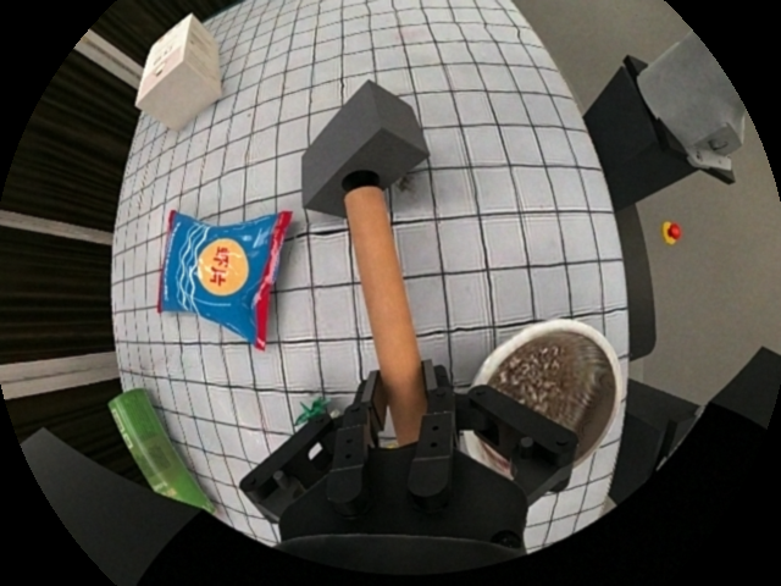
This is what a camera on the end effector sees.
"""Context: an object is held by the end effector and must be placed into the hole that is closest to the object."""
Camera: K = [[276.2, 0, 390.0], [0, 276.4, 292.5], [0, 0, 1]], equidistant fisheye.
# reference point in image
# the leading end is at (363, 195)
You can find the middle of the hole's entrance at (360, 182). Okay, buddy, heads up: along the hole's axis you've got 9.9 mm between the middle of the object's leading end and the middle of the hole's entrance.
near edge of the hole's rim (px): (358, 170)
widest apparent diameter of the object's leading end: 39 px
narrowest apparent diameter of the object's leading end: 17 px
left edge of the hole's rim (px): (341, 186)
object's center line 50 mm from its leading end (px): (378, 265)
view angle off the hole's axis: 52°
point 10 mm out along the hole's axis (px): (362, 193)
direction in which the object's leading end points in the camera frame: [-0.22, -0.97, 0.10]
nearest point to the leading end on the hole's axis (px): (362, 193)
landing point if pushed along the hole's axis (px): (361, 184)
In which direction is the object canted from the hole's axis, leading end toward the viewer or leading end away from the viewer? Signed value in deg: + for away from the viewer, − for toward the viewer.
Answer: -9
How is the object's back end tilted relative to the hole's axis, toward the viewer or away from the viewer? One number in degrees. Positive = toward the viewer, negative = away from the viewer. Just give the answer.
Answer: -9
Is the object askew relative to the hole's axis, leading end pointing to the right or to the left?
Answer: left
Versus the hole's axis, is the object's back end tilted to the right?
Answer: yes
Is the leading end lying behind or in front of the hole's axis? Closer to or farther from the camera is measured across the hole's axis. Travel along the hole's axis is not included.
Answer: behind
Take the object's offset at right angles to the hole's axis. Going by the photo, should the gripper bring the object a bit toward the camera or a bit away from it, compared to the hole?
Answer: A bit toward the camera, 2 mm.
